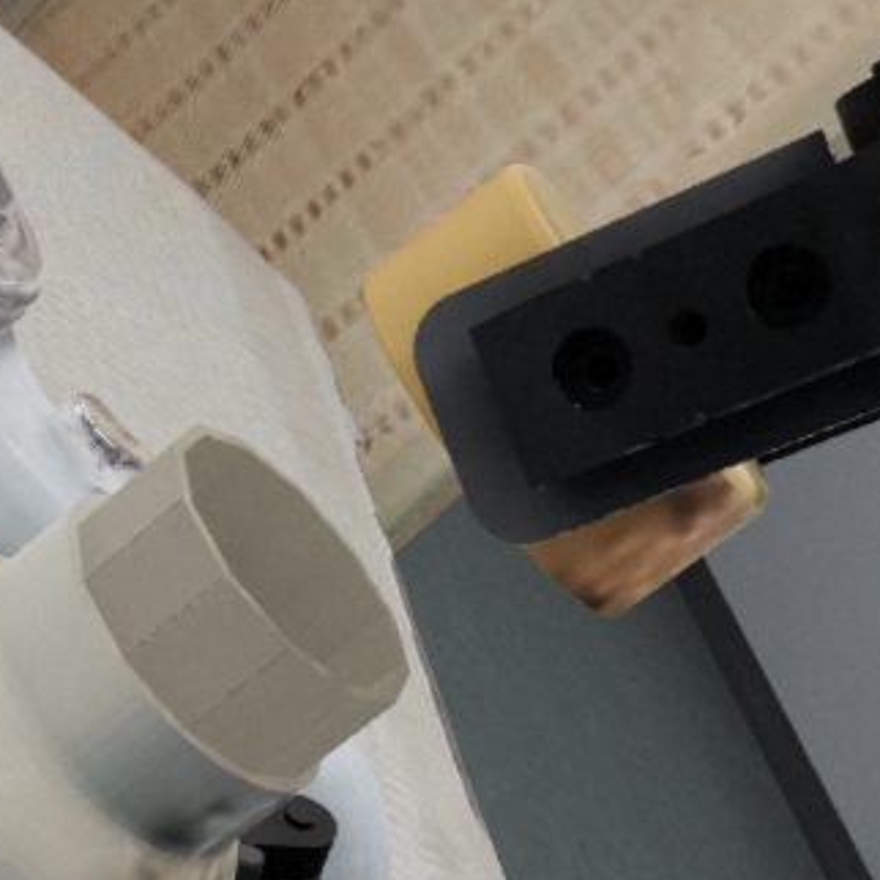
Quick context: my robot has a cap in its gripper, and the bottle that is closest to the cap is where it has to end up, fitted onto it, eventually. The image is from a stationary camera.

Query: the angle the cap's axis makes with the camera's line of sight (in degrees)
80 degrees
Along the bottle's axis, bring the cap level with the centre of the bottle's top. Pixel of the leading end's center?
(315, 588)
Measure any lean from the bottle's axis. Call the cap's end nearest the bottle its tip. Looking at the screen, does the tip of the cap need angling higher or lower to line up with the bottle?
Lower
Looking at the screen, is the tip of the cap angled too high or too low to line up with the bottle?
Too high
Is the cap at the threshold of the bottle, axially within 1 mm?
No
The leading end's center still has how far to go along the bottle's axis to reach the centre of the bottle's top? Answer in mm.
23.4 mm
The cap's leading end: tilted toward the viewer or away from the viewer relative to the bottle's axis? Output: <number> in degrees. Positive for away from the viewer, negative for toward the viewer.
-3
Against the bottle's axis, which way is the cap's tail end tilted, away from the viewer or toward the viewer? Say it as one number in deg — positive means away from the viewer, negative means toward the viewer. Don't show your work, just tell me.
+3
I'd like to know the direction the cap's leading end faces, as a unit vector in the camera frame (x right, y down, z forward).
[-0.77, 0.57, 0.29]
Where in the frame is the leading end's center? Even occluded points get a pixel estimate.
(492, 445)
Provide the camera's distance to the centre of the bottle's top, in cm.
20.8 cm
